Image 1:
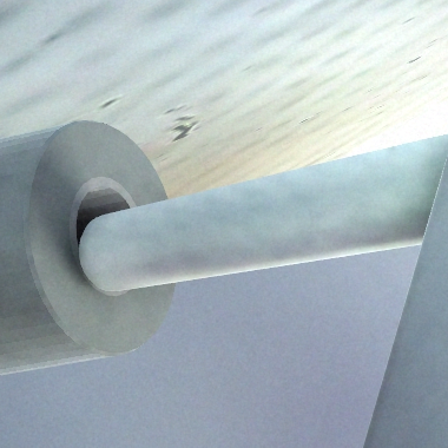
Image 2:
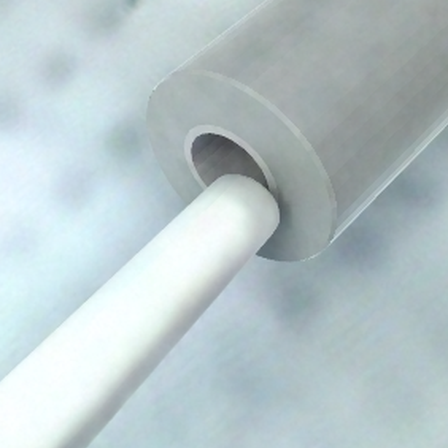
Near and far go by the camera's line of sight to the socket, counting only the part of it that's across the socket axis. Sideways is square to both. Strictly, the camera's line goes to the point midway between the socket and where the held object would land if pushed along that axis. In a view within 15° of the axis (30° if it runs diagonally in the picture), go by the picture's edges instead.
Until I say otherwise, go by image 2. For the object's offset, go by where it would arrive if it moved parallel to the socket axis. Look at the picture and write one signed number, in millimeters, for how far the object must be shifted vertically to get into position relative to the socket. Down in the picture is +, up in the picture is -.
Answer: -4.5 mm

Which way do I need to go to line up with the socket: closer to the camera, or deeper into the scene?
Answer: Deeper into the scene.

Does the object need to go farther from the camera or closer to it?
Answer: Farther from the camera, by 2.2 mm.

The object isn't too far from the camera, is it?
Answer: No, it isn't.

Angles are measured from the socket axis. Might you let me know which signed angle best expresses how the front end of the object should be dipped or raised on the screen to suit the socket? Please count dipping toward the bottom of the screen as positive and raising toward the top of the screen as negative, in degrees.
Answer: +3°

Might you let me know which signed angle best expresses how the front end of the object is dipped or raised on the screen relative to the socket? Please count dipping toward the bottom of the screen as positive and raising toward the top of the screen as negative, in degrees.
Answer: -3°
